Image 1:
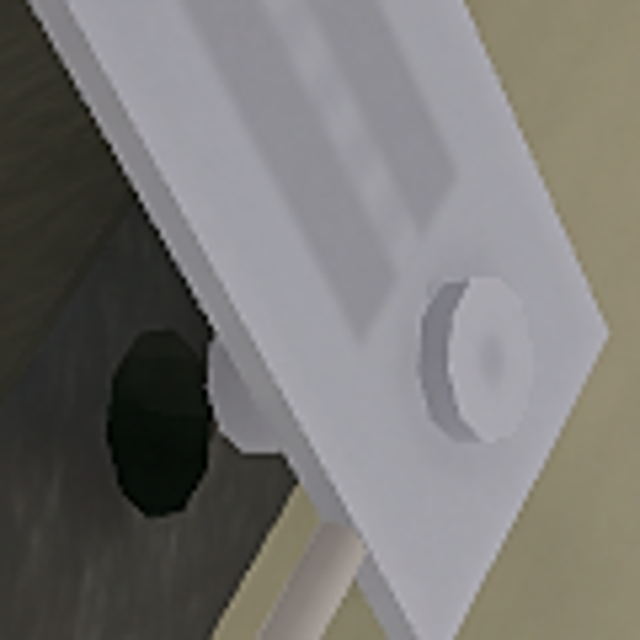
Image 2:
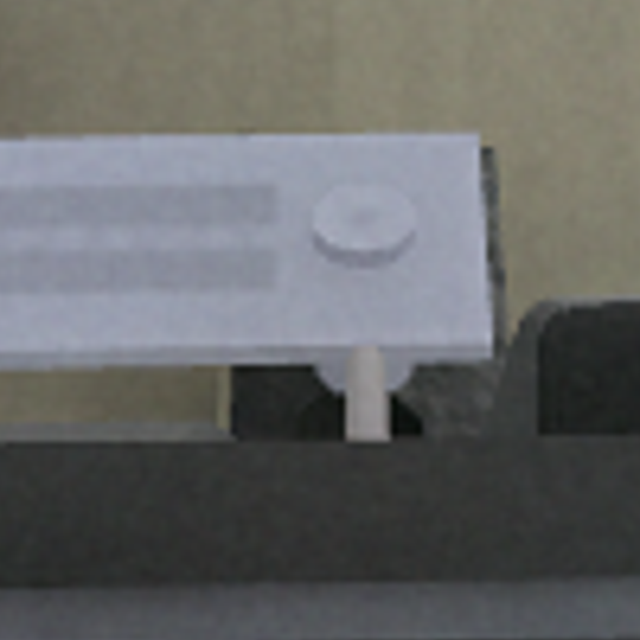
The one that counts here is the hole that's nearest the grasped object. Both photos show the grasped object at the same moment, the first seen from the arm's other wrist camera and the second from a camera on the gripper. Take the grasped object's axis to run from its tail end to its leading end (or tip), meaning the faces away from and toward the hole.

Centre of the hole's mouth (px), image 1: (161, 424)
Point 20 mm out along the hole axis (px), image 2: (388, 181)
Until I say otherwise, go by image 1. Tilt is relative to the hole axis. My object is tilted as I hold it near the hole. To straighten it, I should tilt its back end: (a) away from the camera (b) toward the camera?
a
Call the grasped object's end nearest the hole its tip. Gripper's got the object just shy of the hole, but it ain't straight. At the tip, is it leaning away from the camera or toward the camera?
Away
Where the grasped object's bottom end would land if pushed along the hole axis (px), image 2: (360, 401)
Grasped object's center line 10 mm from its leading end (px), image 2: (363, 240)
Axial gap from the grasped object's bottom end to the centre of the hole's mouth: 3 mm
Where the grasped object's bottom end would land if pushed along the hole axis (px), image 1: (188, 381)
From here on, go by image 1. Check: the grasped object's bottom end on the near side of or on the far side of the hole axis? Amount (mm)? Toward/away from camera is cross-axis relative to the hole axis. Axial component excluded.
Far side, 2 mm
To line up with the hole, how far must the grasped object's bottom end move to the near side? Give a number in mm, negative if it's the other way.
2
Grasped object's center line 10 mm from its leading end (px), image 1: (450, 363)
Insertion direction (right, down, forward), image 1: [-0.80, -0.12, 0.59]
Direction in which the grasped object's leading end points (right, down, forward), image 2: [-0.01, 0.83, 0.56]
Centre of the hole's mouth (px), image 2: (360, 431)
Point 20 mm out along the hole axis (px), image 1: (590, 427)
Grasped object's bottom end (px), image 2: (364, 364)
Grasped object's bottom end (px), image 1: (249, 380)
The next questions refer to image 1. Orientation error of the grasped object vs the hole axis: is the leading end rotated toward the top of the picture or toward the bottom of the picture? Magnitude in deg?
Down, 4 deg
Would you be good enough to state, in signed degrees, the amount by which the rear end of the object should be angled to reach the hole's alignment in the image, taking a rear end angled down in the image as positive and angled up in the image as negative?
+4°
